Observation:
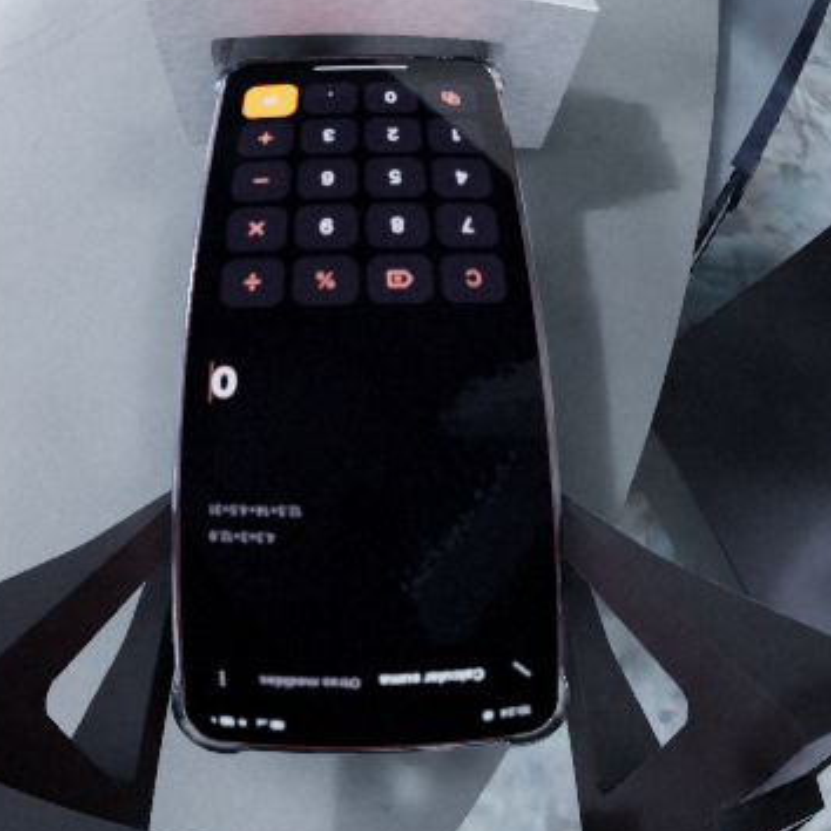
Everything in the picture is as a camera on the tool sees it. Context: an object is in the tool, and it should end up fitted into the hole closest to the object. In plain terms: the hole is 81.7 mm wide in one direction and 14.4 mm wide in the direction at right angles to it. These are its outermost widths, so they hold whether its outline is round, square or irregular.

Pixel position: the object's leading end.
(358, 61)
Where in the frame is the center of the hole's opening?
(358, 54)
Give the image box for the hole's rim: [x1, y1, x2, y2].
[208, 39, 507, 80]
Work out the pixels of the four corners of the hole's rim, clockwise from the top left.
(208, 39), (507, 43), (496, 80), (216, 78)
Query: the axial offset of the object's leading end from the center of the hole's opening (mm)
1.2
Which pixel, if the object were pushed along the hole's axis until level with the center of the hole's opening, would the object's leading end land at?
(358, 59)
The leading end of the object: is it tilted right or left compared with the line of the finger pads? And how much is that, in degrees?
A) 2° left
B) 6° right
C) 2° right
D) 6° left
A
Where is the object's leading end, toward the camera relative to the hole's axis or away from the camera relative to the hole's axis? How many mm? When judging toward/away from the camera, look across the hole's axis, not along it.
1.7 mm away
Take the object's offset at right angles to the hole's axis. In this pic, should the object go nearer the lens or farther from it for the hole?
Nearer
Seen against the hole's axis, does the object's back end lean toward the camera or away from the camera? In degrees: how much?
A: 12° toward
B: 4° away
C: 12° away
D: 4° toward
B
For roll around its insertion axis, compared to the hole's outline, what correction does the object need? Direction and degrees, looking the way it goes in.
Clockwise 3°
